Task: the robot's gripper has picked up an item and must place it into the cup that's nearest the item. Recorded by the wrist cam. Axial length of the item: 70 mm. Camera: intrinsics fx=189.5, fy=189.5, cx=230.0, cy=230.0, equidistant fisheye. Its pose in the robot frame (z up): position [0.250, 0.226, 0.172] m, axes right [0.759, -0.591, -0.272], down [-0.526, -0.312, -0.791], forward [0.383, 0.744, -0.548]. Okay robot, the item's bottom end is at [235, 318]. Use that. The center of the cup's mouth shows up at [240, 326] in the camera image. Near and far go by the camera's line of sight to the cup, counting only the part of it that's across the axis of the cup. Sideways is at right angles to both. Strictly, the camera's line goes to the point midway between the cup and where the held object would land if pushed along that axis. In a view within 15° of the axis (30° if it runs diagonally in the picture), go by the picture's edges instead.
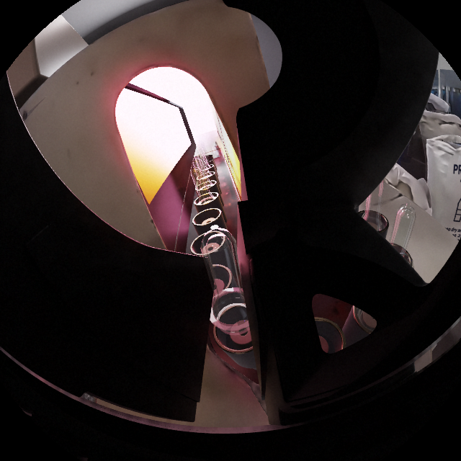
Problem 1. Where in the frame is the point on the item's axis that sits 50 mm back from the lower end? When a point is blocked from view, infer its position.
[222, 263]
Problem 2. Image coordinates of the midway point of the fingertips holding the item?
[224, 264]
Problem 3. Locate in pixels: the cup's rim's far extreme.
[230, 308]
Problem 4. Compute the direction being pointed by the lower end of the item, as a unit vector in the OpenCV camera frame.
[0.14, 0.83, 0.53]
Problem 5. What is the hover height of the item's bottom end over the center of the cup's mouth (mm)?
6 mm
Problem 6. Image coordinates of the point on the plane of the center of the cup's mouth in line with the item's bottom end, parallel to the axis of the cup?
[238, 322]
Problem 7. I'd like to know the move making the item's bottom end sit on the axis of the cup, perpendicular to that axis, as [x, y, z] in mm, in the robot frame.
[-0.9, -3.5, 0.0]
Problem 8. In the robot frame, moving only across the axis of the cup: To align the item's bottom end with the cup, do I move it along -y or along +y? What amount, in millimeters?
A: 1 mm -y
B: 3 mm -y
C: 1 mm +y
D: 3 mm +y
B
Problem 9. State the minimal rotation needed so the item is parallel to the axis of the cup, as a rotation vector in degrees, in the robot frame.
[-3, -7, 0]
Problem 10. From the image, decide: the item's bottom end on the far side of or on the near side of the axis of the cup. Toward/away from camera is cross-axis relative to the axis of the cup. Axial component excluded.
Far side
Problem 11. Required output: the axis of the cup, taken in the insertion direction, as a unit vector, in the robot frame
[0.00, 0.00, -1.00]
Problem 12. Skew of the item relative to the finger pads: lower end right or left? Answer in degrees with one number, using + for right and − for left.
0
